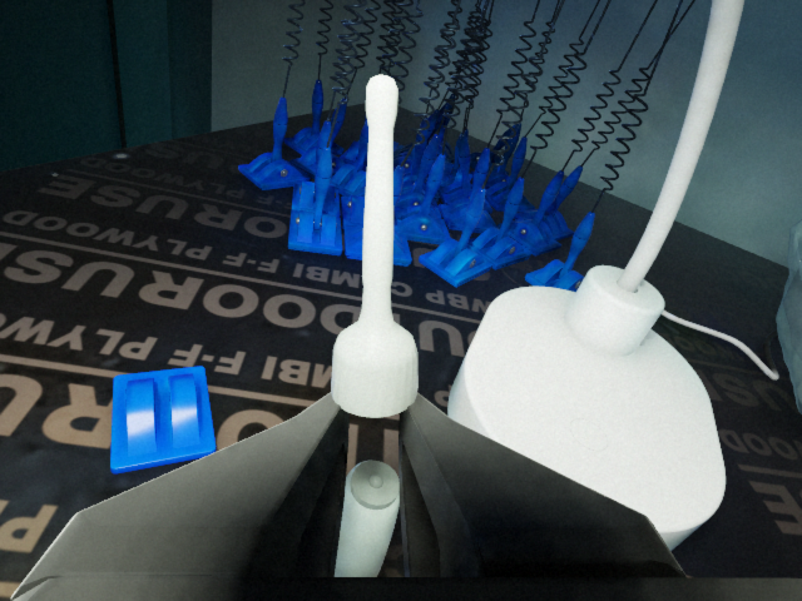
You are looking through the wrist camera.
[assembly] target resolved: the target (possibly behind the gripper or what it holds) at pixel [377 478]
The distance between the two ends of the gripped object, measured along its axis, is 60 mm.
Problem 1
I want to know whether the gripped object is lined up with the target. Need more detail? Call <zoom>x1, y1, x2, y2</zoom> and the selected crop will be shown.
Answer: <zoom>180, 221, 560, 601</zoom>
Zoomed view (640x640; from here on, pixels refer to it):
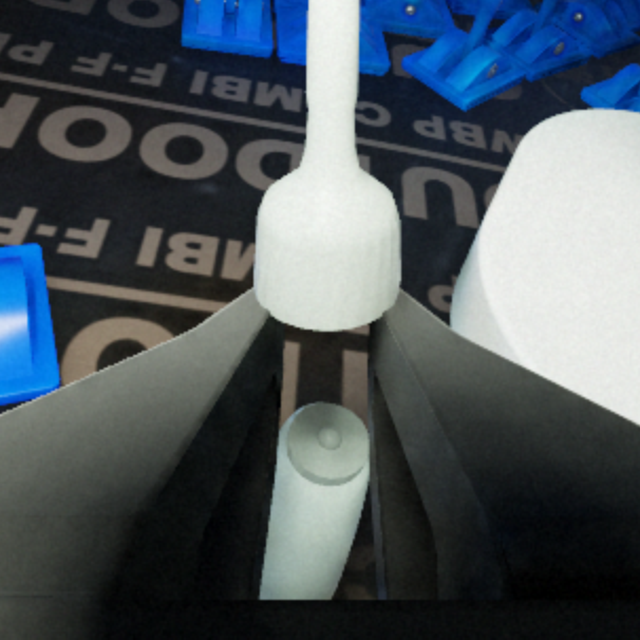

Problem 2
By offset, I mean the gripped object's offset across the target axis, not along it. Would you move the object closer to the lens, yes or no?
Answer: No

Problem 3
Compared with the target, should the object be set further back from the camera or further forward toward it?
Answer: Further back

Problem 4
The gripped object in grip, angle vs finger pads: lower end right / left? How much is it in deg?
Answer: 0.0°

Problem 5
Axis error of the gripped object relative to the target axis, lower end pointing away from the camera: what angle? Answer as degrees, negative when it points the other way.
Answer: -10.0

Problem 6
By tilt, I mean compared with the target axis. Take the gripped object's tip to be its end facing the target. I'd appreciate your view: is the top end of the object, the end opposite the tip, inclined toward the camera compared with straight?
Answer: No

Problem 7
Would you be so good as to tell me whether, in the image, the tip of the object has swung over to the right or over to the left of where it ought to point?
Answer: It has swung 13.4° over to the right.

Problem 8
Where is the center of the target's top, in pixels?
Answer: [331, 433]

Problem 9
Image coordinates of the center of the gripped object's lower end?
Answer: [326, 286]

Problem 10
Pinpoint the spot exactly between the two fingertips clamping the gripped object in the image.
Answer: [326, 317]

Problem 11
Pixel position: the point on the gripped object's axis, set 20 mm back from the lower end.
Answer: [330, 140]

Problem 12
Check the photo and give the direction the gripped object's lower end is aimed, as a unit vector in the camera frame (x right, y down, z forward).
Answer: [-0.04, 0.91, 0.41]

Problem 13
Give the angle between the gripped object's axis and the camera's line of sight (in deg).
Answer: 55.3

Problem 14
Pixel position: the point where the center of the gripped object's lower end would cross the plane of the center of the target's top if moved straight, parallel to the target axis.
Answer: [273, 461]
